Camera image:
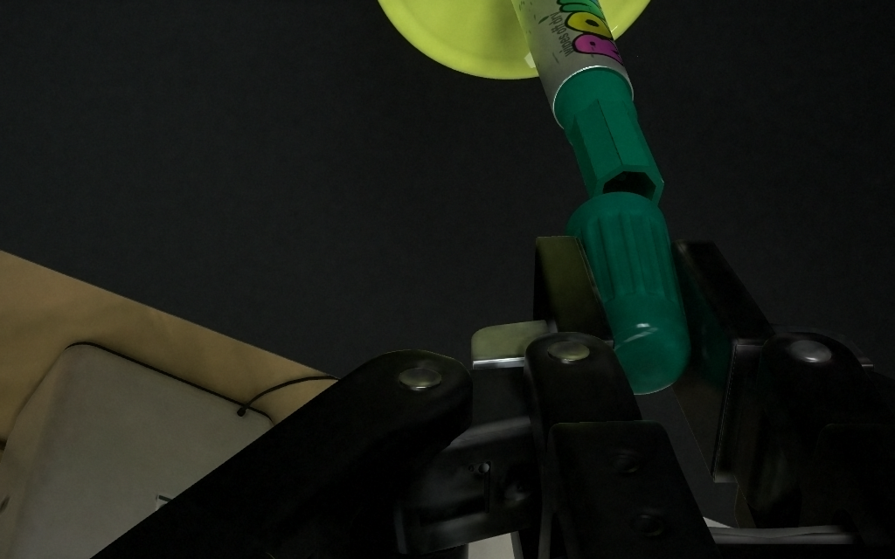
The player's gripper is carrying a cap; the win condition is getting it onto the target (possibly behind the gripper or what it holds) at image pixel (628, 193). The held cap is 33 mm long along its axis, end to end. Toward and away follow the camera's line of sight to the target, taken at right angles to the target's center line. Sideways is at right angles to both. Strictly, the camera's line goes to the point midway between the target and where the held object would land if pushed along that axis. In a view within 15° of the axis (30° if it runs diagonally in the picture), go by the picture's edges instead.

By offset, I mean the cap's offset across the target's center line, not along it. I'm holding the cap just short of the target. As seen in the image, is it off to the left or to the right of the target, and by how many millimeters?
To the left, 4.5 mm

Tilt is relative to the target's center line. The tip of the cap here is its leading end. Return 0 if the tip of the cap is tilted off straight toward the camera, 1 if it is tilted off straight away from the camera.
1

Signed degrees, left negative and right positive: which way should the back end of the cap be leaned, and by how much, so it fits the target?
+4°

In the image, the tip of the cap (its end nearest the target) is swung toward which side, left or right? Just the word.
right

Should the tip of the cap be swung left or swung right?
It should be swung left.
